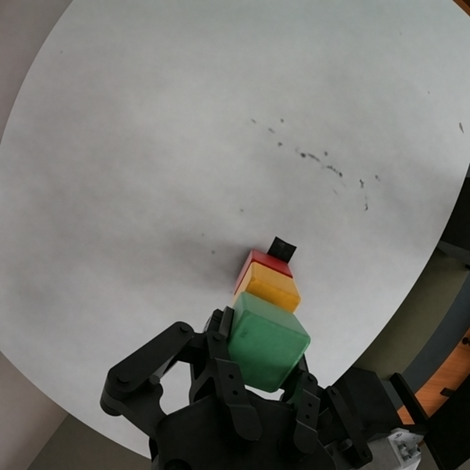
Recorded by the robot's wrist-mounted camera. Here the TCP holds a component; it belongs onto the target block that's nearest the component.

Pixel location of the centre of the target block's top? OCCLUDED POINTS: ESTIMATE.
(264, 311)
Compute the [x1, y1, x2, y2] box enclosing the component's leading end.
[214, 289, 294, 360]
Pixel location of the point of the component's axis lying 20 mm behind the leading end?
(257, 338)
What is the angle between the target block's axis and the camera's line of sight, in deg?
30
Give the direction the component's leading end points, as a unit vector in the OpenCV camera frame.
[-0.01, -0.03, 1.00]
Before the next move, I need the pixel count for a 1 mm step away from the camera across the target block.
1.0
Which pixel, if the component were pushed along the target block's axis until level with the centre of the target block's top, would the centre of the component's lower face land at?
(254, 315)
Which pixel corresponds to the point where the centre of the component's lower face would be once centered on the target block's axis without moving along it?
(265, 323)
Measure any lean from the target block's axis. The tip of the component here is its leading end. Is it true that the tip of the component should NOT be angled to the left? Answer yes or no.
yes
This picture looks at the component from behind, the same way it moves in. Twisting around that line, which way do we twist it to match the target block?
Counterclockwise.
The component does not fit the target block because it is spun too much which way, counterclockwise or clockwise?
clockwise
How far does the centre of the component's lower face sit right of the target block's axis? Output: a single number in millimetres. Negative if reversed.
-8.9
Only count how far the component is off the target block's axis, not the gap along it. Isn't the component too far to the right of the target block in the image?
No
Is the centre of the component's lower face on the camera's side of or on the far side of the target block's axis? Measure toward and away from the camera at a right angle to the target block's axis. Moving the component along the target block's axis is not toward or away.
far side
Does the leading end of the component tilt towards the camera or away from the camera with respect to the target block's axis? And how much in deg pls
9 degrees away
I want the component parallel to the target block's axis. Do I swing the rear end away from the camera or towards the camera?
away
